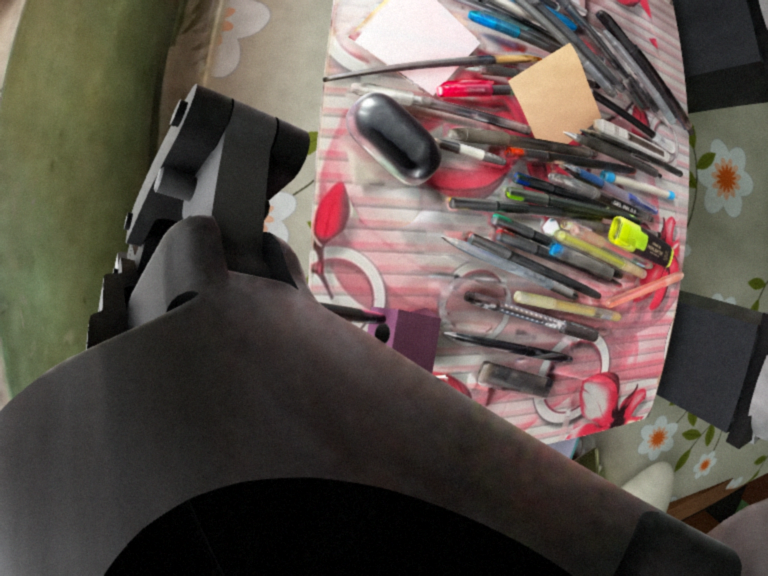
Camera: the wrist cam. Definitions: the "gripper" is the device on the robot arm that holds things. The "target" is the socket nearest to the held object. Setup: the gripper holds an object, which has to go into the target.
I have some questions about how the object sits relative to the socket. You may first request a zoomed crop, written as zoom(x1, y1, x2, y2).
zoom(330, 270, 430, 370)
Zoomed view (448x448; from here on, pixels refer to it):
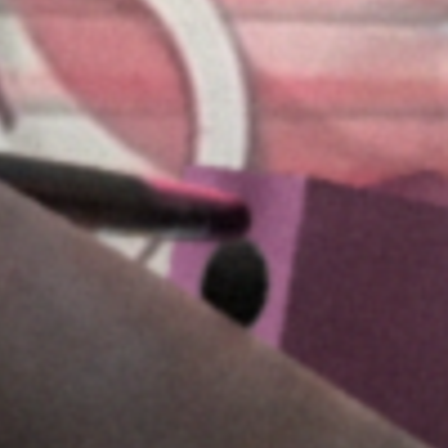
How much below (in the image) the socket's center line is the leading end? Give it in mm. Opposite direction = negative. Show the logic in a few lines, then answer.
Leading end at (238, 220), socket at (234, 287)
Gap along the axis ≈ 0.5 mm
Pushed straight in, it lands at (240, 220)
Its miss has a component of 66.4 px toward the top of the picture
Scale that way ≈ 6.97 px/mm
Offset = 66.4 / 6.97 = 9.5 mm
Answer: -9.5
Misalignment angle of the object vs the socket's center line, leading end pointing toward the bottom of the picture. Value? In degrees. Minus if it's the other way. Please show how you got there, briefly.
Leading end at (238, 220)
30 mm back along its center line: (85, 199)
If it were straight, that would be at (76, 189)
The difference has a component of 9.1 px toward the bottom of the picture
At about 7.61 px/mm, that's 9.1 / 7.61 = 1.2 mm
Its back end leans asin(1.2 / 30) = 2° that way, so its leading end points toward the top of the picture
Answer: -2
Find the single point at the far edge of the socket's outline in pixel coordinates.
(202, 281)
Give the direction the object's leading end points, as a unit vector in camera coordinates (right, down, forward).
[0.67, 0.15, 0.73]
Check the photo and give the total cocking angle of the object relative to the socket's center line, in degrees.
5
